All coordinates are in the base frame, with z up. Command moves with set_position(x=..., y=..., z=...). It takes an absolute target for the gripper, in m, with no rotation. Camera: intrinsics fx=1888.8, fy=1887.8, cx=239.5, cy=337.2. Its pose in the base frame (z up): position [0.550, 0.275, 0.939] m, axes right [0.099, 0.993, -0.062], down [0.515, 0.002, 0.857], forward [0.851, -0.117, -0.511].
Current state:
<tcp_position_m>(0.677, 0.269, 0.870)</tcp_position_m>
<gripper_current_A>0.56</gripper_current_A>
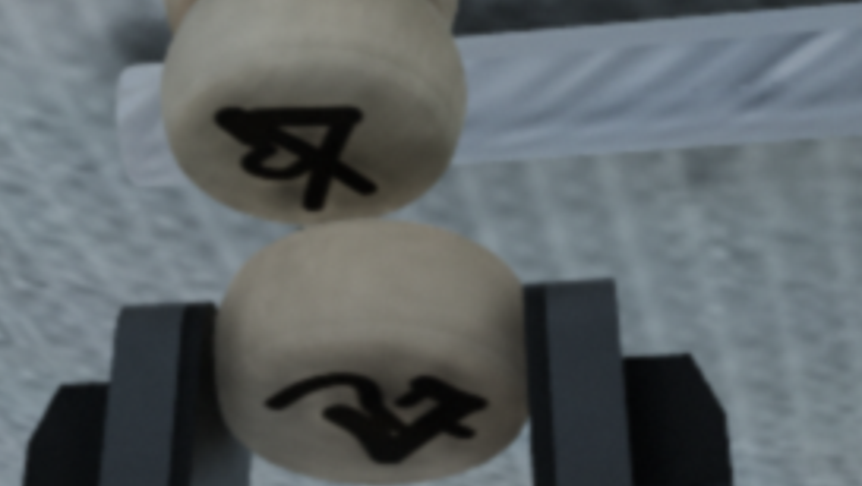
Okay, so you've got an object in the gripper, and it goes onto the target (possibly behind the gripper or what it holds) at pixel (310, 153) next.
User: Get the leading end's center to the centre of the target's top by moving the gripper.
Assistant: set_position(x=0.675, y=0.263, z=0.857)
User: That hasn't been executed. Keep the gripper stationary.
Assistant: set_position(x=0.677, y=0.269, z=0.870)
